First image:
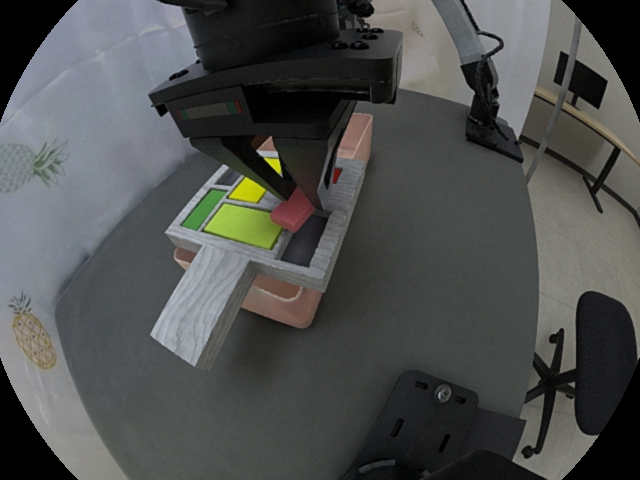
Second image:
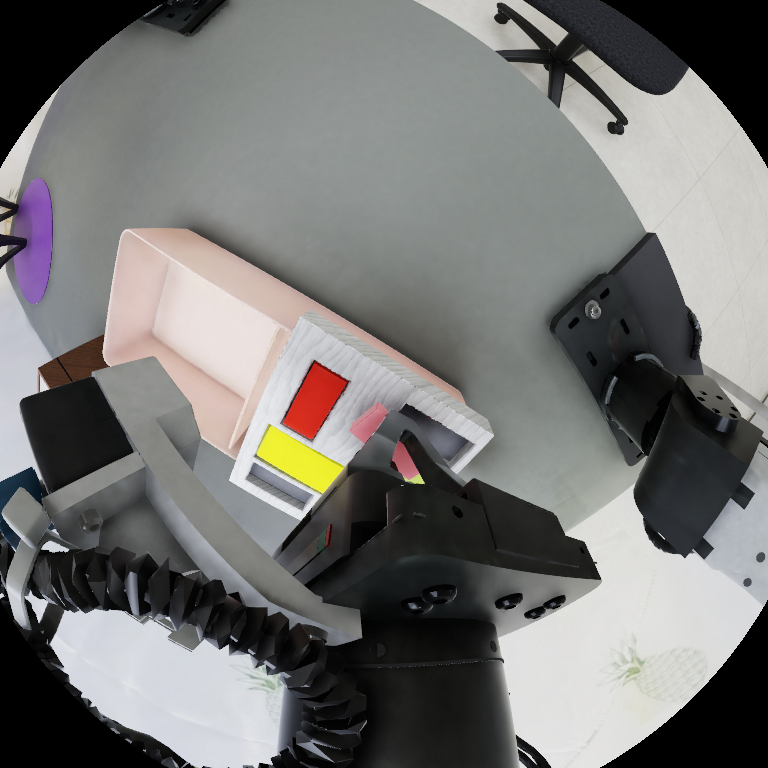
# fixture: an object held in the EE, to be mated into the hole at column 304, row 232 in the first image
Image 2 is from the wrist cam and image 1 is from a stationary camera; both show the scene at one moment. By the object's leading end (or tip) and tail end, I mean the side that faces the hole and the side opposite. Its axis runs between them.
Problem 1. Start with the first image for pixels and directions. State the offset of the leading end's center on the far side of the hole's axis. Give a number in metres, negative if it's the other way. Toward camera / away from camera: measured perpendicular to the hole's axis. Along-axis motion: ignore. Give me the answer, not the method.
0.0186
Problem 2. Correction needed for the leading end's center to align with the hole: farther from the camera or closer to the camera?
Closer
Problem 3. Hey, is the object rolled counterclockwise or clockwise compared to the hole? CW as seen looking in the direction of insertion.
Clockwise
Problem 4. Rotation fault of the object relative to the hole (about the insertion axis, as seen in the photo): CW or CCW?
CW
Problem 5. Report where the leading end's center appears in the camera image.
(303, 205)
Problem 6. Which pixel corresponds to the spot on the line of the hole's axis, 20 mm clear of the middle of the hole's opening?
(300, 209)
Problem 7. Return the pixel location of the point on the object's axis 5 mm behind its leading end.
(302, 200)
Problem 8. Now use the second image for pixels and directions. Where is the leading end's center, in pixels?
(394, 439)
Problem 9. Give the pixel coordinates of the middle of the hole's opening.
(430, 439)
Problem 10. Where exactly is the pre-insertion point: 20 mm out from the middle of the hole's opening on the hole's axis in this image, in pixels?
(432, 463)
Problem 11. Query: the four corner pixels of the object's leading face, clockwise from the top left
(351, 422), (378, 400), (436, 454), (408, 471)
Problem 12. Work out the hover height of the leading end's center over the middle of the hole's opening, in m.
0.0053 m
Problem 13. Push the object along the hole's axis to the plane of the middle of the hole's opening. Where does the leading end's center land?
(395, 433)
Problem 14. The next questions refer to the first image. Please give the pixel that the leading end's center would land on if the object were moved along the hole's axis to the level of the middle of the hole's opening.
(304, 211)
